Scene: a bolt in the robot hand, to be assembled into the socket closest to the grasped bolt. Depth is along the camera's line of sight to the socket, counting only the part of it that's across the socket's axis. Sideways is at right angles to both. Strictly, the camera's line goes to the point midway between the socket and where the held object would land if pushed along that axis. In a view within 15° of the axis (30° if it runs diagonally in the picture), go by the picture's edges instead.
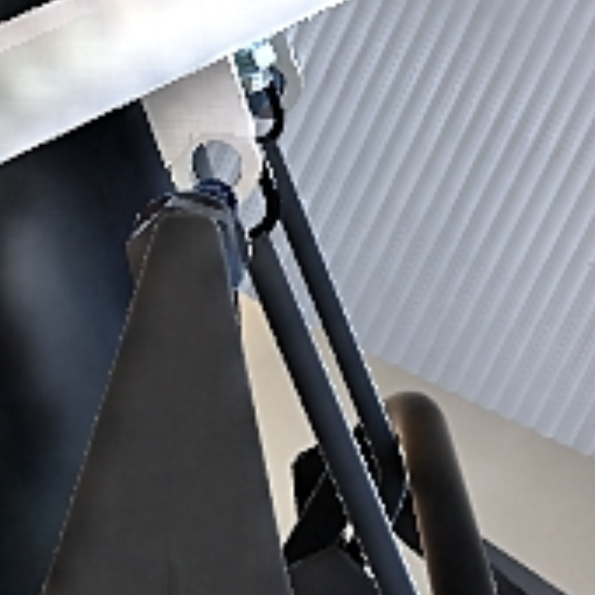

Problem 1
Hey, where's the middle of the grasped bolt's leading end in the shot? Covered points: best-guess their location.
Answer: [212, 204]

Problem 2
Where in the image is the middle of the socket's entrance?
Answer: [215, 166]

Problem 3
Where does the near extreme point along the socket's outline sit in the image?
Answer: [226, 143]

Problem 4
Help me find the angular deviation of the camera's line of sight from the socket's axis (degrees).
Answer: 16

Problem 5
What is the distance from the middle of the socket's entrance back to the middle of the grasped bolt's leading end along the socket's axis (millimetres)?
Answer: 27

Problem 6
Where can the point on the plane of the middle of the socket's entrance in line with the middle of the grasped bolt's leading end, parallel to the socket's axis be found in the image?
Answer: [238, 147]

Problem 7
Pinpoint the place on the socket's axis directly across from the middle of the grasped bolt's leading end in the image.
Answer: [184, 226]

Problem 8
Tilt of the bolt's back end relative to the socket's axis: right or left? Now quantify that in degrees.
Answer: Unclear from this view: probably between 18 deg left and 13 deg right. I'd look again from closer, or from another side.

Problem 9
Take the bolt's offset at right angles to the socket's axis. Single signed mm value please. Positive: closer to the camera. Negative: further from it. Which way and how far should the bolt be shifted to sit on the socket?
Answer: -4

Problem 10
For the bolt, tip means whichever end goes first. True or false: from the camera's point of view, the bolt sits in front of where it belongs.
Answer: True

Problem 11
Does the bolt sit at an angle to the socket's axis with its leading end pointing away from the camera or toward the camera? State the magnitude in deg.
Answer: Unclear from this view: probably between 6 deg toward and 25 deg away. I'd look again from closer, or from another side.
